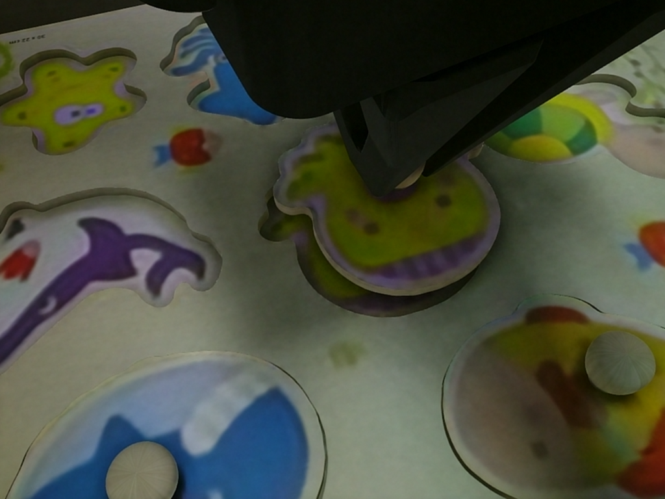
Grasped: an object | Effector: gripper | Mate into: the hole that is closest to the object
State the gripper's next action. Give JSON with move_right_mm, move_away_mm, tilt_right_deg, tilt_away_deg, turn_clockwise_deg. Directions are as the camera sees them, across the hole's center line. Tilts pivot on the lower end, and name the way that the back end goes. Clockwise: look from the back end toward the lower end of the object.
{"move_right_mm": -4.1, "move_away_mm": -3.7, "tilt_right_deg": -3, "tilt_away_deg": 5, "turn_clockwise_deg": 0}

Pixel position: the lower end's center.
(391, 189)

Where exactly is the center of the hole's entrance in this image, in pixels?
(374, 213)

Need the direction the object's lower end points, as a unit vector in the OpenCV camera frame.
[0.00, 0.48, 0.88]

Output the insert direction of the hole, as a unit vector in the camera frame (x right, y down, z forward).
[0.04, 0.56, 0.83]

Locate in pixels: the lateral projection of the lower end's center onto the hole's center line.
(374, 199)

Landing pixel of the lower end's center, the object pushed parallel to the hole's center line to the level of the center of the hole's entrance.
(390, 203)

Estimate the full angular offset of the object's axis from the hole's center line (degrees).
6°
